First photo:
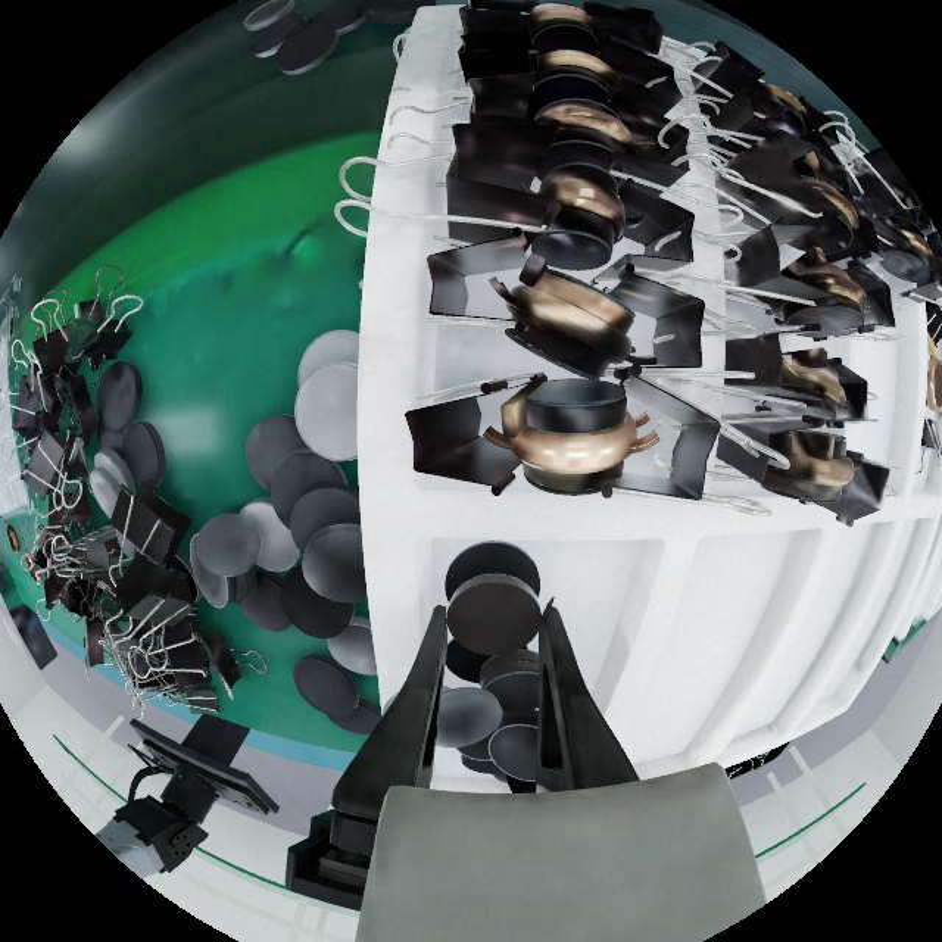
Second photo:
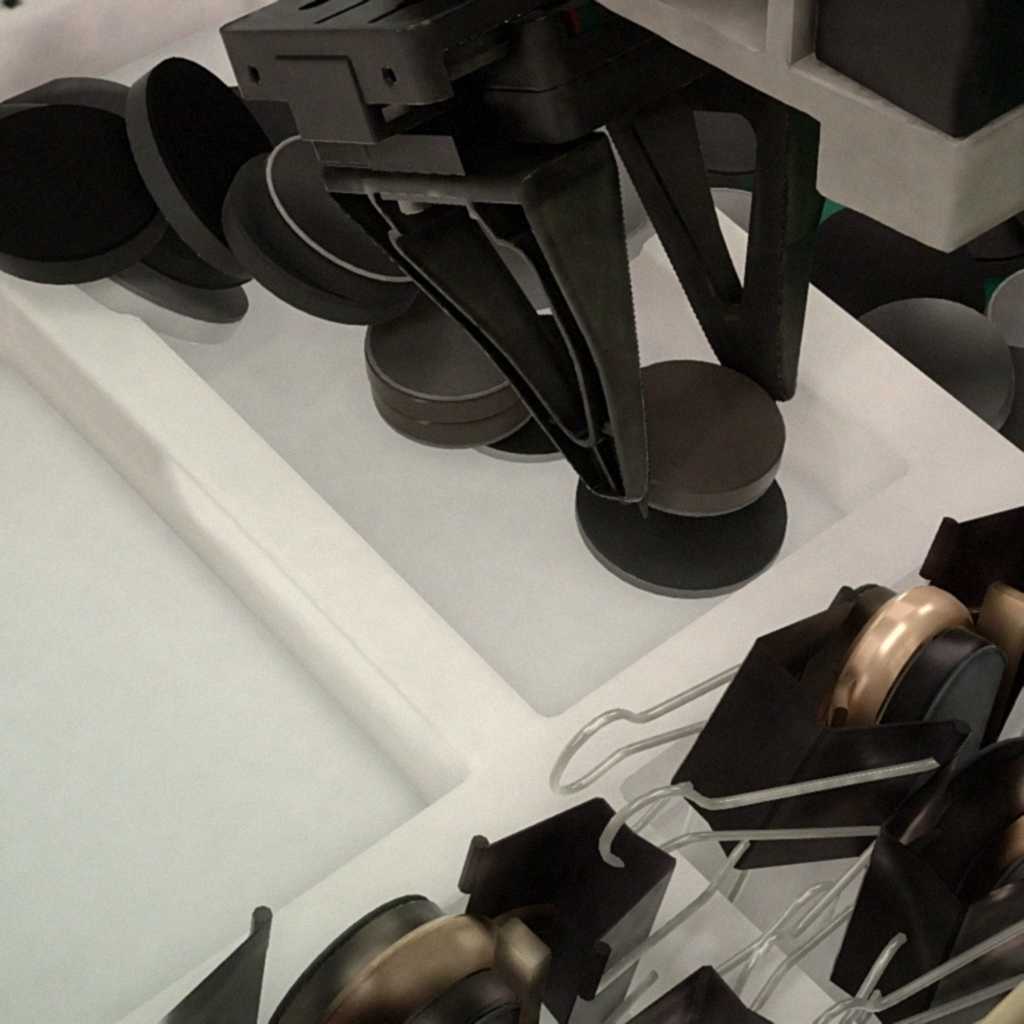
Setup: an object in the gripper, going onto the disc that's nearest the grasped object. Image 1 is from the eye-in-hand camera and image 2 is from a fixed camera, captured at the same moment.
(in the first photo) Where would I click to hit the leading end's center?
[494, 611]

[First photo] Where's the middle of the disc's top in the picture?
[493, 588]

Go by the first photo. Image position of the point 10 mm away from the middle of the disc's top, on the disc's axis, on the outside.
[493, 602]

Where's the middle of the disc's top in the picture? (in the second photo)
[681, 504]

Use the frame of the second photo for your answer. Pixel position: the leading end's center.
[689, 449]

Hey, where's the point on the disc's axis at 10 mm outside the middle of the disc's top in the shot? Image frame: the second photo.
[686, 470]

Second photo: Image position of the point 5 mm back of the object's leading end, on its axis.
[692, 431]

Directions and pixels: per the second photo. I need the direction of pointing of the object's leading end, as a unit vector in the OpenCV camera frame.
[-0.07, 0.66, 0.75]

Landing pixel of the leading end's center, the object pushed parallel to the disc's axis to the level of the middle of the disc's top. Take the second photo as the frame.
[680, 504]

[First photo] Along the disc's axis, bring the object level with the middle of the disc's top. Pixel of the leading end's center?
[493, 588]
